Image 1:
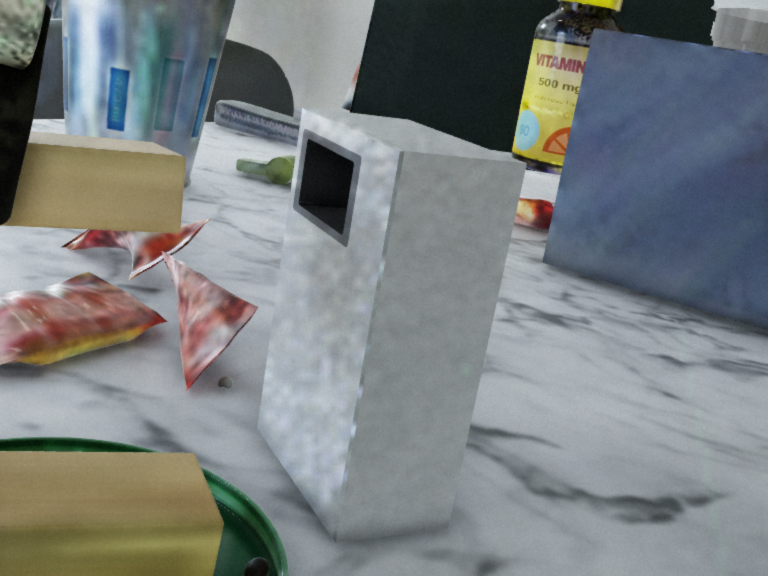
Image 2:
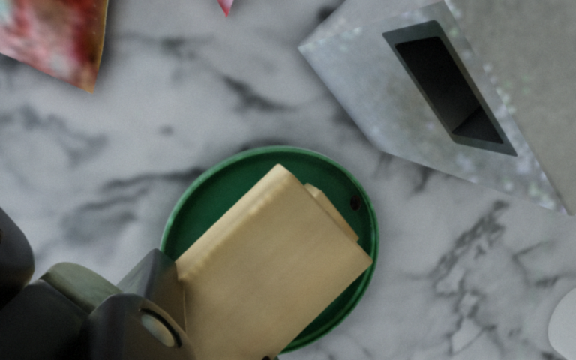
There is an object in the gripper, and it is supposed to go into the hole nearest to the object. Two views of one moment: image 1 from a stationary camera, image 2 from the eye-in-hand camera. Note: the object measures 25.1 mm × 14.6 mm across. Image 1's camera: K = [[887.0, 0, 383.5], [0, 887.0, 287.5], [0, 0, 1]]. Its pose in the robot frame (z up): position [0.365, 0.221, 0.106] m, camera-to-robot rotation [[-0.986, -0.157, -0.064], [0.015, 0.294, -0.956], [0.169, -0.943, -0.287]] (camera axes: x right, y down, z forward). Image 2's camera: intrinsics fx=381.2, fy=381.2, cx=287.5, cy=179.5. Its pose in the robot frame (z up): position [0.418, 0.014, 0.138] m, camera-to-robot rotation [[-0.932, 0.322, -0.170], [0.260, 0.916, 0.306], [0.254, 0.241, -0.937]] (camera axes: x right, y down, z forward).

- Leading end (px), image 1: (167, 185)
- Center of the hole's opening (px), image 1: (324, 184)
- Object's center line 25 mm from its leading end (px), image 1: (33, 176)
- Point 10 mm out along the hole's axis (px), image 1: (281, 181)
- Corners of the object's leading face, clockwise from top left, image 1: (155, 142), (187, 156), (180, 234), (149, 211)
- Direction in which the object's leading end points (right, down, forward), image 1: [0.88, 0.01, 0.48]
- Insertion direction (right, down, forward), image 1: [0.88, 0.02, 0.47]
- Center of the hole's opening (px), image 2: (447, 92)
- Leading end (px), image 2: (324, 209)
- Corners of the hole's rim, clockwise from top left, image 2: (393, 44), (438, 35), (504, 144), (453, 134)
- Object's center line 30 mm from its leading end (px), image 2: (219, 310)
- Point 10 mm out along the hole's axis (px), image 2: (411, 126)
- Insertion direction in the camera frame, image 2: [0.73, -0.68, 0.02]
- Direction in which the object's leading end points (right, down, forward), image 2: [0.72, -0.69, 0.02]
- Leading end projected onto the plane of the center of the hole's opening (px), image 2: (443, 98)
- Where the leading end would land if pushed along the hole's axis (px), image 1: (325, 196)
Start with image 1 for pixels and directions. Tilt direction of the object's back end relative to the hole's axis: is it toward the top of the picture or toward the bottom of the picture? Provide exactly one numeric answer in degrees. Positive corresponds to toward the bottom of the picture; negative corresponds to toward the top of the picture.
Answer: 0
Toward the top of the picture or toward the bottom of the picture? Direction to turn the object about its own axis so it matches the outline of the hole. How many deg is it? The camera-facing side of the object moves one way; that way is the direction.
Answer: Down, 5°
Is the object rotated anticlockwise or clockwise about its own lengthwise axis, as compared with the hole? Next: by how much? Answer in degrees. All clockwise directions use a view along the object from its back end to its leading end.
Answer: Anticlockwise, 5°
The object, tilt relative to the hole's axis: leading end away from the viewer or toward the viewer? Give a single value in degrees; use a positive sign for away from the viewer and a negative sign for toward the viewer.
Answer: 1
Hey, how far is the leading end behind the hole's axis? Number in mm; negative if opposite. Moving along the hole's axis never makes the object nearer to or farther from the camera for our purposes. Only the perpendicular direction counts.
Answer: -1.0
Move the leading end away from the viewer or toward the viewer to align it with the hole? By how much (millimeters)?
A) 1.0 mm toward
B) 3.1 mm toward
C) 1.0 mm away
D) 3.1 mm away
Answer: C
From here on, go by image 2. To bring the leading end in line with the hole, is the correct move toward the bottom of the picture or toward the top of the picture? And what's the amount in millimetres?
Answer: Up, 0.3 mm
